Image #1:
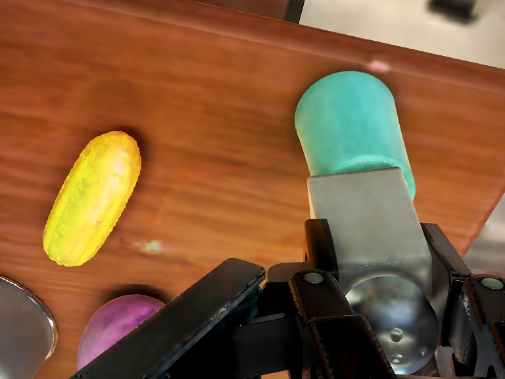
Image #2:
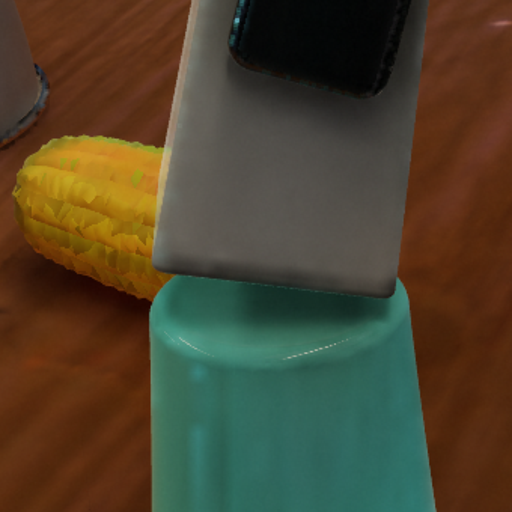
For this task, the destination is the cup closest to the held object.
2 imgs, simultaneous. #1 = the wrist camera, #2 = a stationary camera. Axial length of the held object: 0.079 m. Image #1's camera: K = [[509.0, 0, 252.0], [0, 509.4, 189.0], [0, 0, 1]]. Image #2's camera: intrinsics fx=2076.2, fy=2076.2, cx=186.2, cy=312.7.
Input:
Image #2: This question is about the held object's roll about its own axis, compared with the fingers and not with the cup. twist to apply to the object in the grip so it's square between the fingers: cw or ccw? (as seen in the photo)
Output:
cw

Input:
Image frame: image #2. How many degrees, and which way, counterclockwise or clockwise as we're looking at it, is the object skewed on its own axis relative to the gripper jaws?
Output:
8.3 degrees counterclockwise

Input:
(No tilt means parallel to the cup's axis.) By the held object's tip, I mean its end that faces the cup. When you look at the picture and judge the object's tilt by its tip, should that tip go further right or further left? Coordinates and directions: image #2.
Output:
The tip should go further right.

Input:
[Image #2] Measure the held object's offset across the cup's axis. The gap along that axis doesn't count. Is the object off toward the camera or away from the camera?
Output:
away from the camera

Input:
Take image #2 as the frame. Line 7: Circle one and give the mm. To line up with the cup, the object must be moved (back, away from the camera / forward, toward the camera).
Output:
Forward, toward the camera, 6 mm
